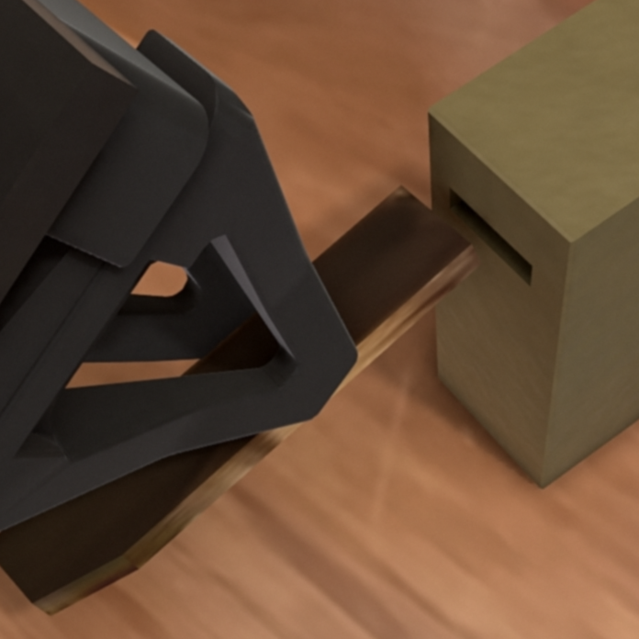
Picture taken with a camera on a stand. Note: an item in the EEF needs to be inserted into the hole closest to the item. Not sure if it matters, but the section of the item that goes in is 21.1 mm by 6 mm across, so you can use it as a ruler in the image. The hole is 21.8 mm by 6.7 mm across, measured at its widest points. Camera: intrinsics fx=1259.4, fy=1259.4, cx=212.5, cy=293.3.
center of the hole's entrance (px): (489, 236)
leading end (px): (441, 222)
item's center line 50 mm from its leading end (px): (228, 408)
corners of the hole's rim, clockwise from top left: (449, 186), (532, 265), (530, 287), (449, 208)
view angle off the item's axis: 78°
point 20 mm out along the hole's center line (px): (398, 297)
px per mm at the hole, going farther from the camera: 2.2
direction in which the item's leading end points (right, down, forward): [0.76, -0.65, 0.04]
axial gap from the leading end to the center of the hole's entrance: 4.6 mm
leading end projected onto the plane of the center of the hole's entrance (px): (462, 208)

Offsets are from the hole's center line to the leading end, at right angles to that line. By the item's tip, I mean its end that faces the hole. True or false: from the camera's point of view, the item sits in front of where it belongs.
False

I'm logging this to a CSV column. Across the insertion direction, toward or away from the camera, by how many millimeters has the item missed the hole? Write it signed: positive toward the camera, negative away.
-3.1

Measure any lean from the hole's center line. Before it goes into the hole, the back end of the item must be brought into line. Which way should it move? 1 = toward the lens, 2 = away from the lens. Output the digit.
1

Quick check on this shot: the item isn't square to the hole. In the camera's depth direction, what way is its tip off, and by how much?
Toward the camera, 8°

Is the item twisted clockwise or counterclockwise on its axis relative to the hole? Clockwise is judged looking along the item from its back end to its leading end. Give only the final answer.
counterclockwise

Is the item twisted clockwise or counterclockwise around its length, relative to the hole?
counterclockwise
